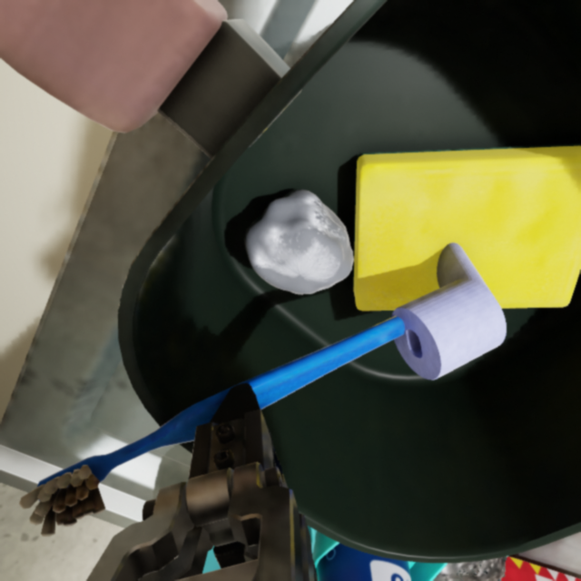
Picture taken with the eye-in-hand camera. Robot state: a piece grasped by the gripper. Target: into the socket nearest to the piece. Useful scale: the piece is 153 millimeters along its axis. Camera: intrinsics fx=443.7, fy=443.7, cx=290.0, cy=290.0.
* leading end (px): (402, 323)
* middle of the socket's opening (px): (414, 343)
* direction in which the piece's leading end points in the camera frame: [0.88, -0.37, 0.29]
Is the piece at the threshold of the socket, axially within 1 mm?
yes
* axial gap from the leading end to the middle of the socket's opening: 0.6 mm
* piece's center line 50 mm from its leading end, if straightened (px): (300, 371)
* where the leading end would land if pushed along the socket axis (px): (403, 323)
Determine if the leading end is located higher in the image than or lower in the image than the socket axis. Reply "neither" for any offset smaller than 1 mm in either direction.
higher
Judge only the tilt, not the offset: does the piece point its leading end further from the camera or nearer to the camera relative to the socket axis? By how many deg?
further, 1°
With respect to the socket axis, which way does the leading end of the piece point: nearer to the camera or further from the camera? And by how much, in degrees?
further, 1°
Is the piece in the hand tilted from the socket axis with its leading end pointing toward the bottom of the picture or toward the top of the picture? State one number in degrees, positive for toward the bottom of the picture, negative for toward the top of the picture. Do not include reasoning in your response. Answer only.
-1
